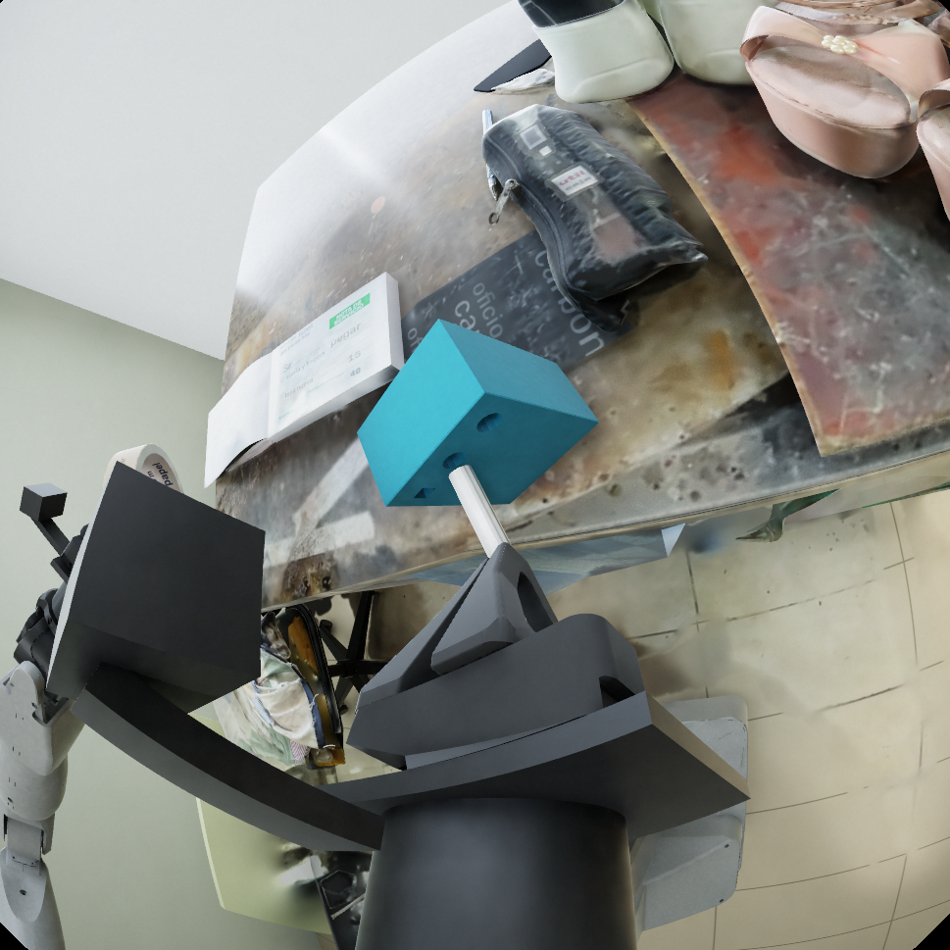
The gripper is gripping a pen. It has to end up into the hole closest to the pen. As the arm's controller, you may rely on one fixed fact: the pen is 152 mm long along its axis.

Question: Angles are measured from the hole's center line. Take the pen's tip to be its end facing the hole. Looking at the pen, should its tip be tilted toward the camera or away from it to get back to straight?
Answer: away
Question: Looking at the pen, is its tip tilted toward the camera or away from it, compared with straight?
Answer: toward
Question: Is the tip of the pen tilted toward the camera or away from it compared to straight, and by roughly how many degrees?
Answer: Toward the camera, 5°
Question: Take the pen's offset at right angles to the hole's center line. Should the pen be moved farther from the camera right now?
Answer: No
